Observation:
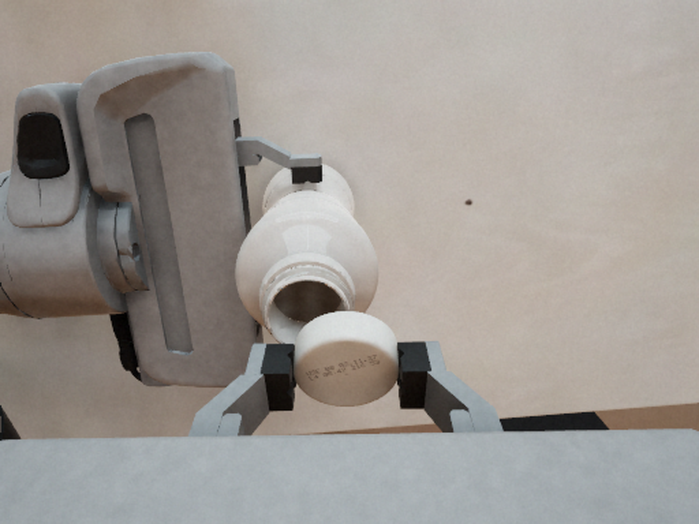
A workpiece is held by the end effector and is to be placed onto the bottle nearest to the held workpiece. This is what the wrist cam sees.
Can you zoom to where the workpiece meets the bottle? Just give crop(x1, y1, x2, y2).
crop(170, 140, 460, 430)
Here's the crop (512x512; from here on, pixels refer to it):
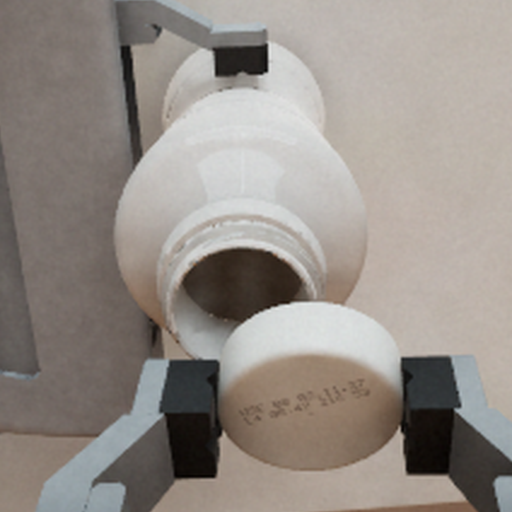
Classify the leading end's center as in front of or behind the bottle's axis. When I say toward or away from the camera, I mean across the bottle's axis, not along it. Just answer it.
behind
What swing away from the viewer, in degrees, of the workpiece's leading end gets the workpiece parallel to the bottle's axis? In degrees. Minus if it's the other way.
15
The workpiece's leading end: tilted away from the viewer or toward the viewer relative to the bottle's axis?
toward
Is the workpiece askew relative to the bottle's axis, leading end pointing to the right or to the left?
right
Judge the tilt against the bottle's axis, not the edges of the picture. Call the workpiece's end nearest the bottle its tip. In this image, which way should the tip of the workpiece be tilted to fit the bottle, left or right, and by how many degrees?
Left, 5 degrees
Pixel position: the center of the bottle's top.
(242, 311)
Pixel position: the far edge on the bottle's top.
(247, 377)
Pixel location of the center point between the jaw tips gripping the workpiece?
(310, 376)
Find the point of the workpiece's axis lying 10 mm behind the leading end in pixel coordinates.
(310, 404)
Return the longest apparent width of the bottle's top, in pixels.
153
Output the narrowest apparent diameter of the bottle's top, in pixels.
134
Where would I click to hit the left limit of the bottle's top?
(165, 317)
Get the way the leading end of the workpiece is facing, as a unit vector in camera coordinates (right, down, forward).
[-0.01, -0.59, 0.81]
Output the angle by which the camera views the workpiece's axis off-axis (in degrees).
46
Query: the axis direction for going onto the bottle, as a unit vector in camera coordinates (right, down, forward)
[-0.08, -0.36, 0.93]
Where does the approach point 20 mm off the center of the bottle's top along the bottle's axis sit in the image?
(241, 359)
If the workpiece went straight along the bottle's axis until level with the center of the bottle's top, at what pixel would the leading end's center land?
(307, 344)
